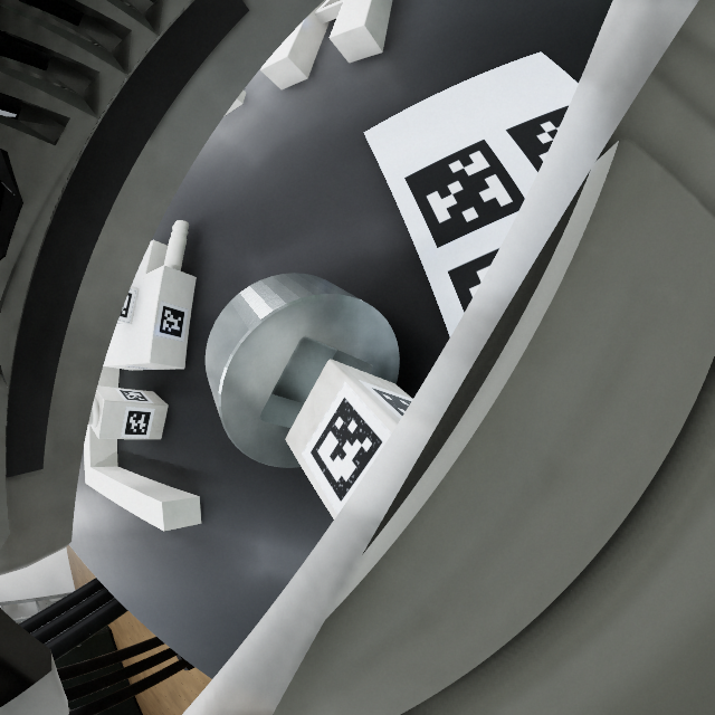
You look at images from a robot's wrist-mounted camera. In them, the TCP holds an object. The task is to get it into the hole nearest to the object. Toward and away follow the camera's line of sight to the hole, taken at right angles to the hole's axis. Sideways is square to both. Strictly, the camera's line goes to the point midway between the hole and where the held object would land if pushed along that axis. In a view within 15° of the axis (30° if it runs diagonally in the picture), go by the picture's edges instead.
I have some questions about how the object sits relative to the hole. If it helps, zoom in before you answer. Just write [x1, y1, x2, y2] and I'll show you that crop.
[190, 290, 450, 550]
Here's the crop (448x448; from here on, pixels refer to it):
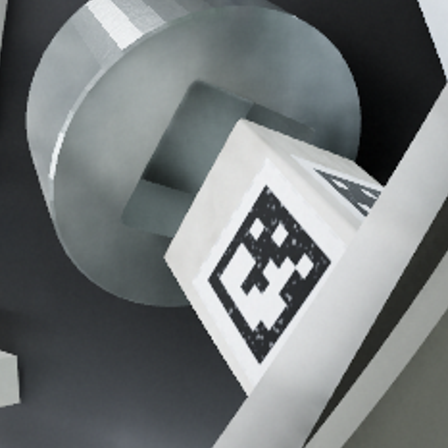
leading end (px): (261, 207)
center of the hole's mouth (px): (221, 175)
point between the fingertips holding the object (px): (386, 334)
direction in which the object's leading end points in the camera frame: [-0.49, -0.42, 0.76]
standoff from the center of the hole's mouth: 12.4 mm
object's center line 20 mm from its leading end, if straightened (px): (317, 269)
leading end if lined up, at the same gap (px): (248, 208)
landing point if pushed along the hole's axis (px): (233, 175)
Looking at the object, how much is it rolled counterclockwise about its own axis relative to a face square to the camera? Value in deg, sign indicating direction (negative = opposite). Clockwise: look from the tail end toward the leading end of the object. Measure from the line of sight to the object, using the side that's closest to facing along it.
26
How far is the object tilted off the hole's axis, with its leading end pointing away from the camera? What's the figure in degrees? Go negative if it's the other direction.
0
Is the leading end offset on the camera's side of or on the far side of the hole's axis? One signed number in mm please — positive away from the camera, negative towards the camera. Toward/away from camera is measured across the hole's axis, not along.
2.1
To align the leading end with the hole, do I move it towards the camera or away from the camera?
towards
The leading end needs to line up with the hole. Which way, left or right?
left
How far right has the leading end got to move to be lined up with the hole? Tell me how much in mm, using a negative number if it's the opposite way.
-2.0
